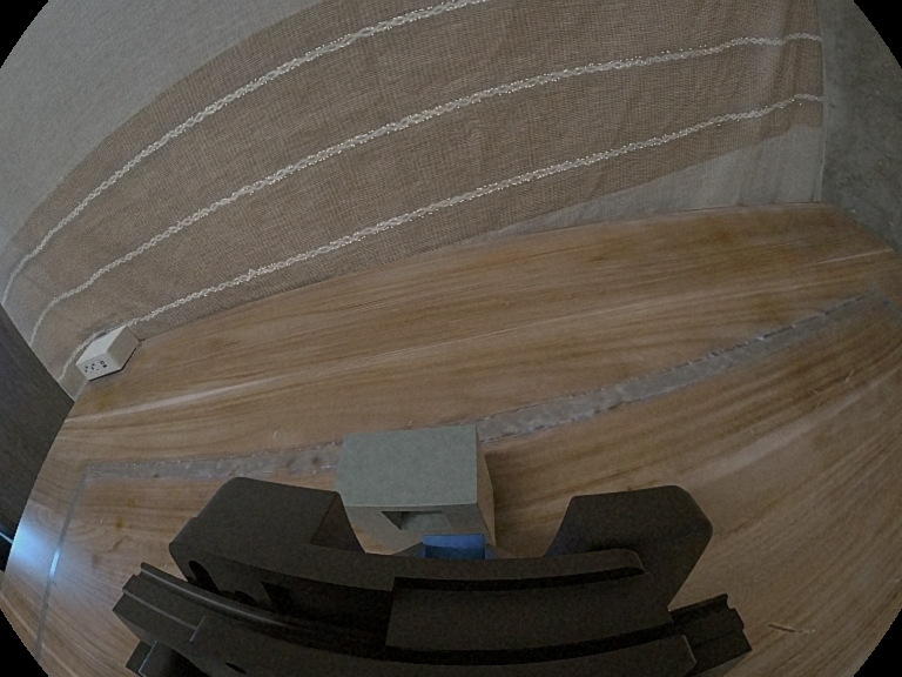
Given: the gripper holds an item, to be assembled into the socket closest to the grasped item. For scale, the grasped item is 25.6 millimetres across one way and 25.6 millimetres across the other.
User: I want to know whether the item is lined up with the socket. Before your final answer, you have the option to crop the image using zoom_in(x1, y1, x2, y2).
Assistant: zoom_in(310, 420, 560, 670)
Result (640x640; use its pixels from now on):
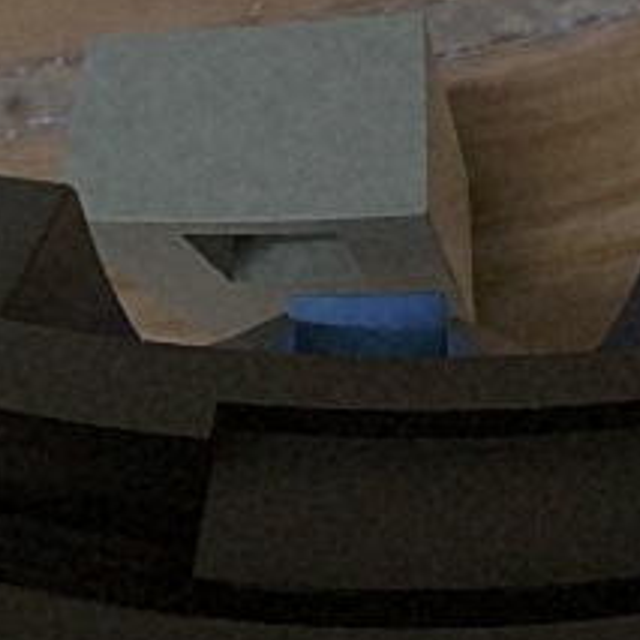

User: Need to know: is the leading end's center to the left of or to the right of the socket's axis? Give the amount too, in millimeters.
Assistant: Right, 17.9 mm

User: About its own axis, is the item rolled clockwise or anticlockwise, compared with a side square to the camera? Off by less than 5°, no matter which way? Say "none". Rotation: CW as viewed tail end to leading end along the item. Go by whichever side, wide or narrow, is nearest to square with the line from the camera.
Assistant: Anticlockwise

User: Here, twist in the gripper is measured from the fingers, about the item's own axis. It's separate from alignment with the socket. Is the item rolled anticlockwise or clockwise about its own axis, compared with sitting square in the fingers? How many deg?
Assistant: Anticlockwise, 9.8°

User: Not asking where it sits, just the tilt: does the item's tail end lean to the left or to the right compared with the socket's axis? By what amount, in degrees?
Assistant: Left, 0.2°

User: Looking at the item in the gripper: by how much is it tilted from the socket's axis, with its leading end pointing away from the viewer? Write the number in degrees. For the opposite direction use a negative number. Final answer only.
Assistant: -1.9
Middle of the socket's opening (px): [278, 259]
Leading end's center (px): [378, 311]
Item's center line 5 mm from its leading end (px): [377, 337]
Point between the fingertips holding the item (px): [364, 335]
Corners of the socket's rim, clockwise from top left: [180, 234], [335, 232], [367, 279], [230, 282]
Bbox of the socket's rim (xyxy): [180, 232, 367, 282]
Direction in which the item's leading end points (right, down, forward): [0.03, -0.70, 0.72]

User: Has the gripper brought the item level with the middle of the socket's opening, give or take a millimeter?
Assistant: No
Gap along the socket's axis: 9.3 mm
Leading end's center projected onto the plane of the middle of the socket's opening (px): [379, 263]
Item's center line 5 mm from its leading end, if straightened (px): [378, 337]
